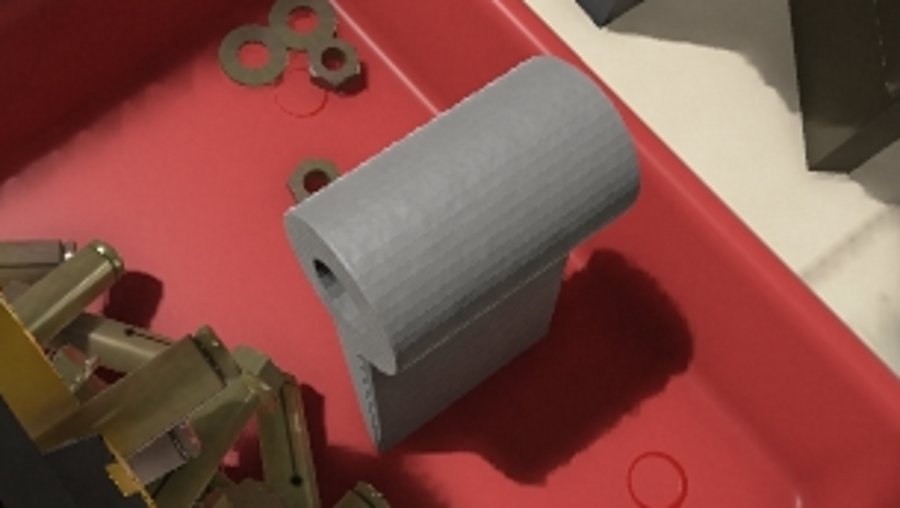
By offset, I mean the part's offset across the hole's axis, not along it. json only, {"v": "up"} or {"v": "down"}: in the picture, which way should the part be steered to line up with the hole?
{"v": "down"}
